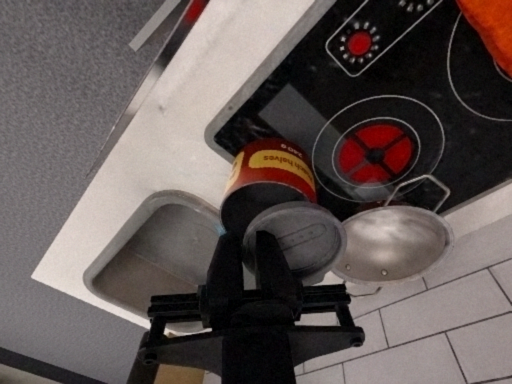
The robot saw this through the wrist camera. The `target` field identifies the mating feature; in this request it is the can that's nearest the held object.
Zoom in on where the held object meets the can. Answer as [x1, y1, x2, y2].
[200, 110, 420, 330]
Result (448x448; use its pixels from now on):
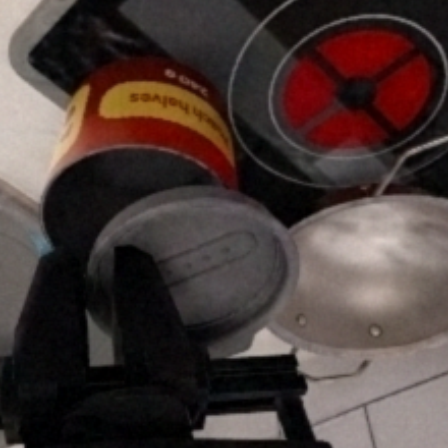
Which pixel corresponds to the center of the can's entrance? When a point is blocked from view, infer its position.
[138, 224]
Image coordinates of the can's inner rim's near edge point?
[139, 147]
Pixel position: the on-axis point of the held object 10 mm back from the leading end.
[192, 285]
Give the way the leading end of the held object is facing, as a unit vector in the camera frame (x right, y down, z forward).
[-0.08, -0.56, 0.82]
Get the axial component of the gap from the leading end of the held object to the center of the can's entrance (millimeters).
9.3
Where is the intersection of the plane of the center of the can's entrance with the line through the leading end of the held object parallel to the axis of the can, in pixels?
[186, 241]
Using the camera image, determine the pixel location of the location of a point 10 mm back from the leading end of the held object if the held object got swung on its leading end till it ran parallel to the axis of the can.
[186, 287]
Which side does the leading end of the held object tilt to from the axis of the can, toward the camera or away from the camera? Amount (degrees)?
5° away
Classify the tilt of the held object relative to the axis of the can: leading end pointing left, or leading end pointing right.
Left
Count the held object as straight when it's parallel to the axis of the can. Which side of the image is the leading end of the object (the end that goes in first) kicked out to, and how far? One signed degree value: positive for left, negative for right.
10°
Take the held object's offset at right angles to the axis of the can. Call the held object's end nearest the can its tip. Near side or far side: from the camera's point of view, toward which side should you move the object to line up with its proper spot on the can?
Near side
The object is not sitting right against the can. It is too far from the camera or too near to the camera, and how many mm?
Too far from the camera, by 6.5 mm.
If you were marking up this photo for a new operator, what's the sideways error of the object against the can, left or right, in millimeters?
Right, 15.6 mm
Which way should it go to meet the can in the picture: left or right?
Left
